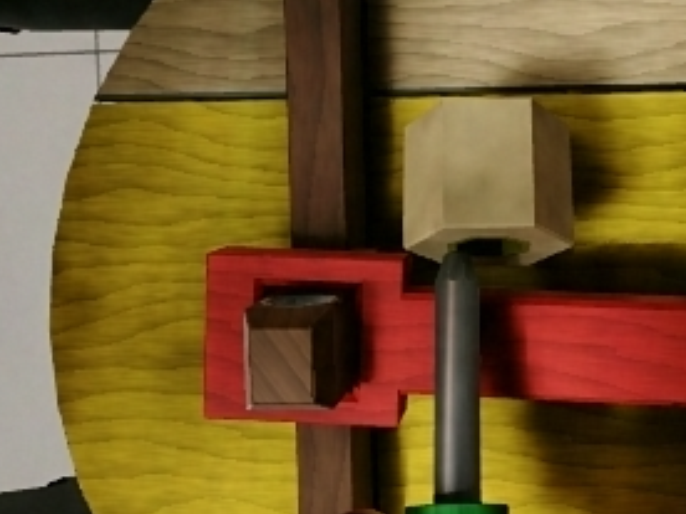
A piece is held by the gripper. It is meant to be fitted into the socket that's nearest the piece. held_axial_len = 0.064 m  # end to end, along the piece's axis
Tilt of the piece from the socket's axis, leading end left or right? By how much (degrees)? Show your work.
Leading end at (457, 254)
30 mm back along its center line: (457, 447)
If it were straight, that would be at (458, 447)
The difference has a component of 1.1 px left
At about 6.67 px/mm, that's 1.1 / 6.67 = 0.2 mm
Its tail end leans asin(0.2 / 30) = 0° that way
So: 0°
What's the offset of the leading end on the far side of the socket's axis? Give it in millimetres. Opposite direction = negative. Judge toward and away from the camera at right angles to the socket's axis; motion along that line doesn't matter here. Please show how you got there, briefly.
Leading end at (457, 254), socket at (489, 247)
Gap along the axis ≈ 1.7 mm
Pushed straight in, it lands at (456, 244)
Its miss has a component of 4.2 px to the near side
Scale that way ≈ 1.64 px/mm
Offset = 4.2 / 1.64 = 2.6 mm
So: -2.6
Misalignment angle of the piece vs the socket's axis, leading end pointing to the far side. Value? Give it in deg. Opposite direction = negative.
1
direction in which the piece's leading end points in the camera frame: [-0.02, -0.94, 0.34]
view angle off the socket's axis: 75°
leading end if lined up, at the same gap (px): (489, 257)
